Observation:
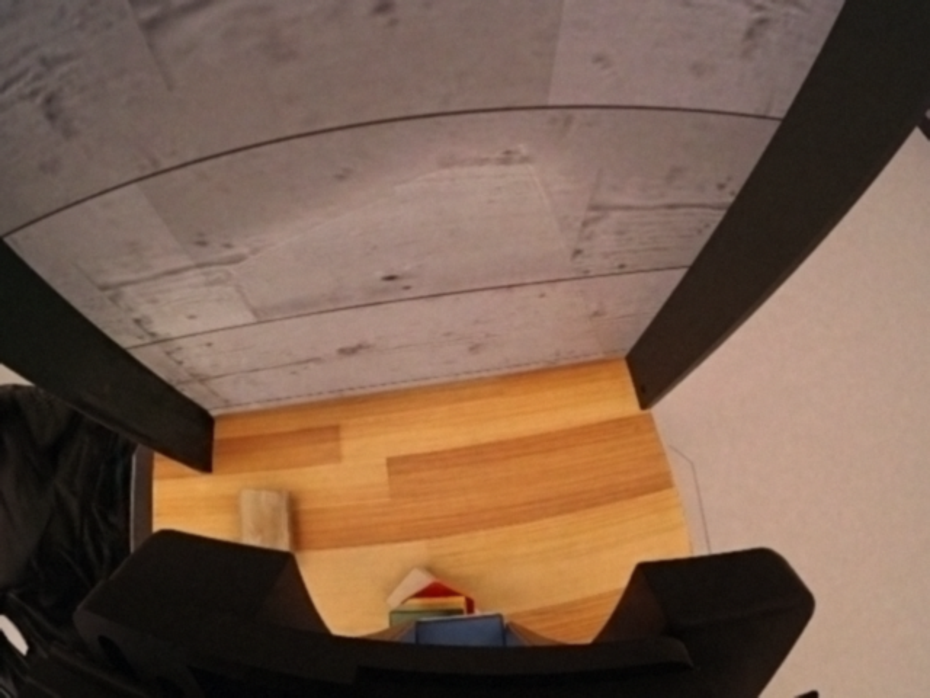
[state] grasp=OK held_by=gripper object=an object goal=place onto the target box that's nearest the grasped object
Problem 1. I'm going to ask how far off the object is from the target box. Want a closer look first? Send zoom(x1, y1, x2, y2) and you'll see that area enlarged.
zoom(310, 438, 570, 698)
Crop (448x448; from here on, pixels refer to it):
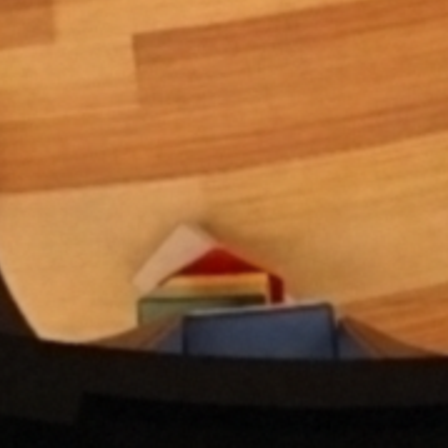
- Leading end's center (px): [262, 372]
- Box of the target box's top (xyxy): [135, 294, 273, 415]
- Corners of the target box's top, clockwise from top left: [135, 298], [265, 294], [273, 412], [143, 415]
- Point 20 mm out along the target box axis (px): [197, 375]
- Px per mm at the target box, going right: 4.5
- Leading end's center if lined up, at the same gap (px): [201, 363]
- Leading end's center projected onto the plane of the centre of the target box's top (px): [262, 366]
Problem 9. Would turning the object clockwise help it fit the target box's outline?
Yes.
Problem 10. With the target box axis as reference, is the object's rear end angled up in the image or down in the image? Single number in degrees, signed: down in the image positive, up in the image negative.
-6
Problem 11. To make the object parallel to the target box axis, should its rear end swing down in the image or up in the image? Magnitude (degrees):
6° down
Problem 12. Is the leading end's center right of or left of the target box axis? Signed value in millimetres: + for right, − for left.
13
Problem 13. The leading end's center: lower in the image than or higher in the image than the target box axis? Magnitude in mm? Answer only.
2 mm lower
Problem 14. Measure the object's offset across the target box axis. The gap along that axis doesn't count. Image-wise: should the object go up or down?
Up
